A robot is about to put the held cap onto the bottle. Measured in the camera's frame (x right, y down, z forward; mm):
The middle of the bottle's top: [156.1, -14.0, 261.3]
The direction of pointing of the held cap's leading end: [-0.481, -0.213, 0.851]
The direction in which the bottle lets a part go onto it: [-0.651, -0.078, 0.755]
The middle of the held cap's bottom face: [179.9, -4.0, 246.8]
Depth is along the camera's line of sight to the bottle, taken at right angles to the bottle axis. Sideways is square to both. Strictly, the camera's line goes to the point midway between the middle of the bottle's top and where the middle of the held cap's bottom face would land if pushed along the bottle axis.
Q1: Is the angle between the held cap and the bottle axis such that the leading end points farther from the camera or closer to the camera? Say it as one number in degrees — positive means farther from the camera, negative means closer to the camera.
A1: 11
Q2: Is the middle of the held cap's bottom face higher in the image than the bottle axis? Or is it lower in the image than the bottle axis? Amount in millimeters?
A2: Lower, 8 mm
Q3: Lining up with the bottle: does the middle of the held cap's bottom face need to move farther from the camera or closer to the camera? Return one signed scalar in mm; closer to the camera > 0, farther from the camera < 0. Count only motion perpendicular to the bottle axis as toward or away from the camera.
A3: 8
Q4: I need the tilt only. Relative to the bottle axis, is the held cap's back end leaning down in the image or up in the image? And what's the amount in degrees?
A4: Down, 8 degrees
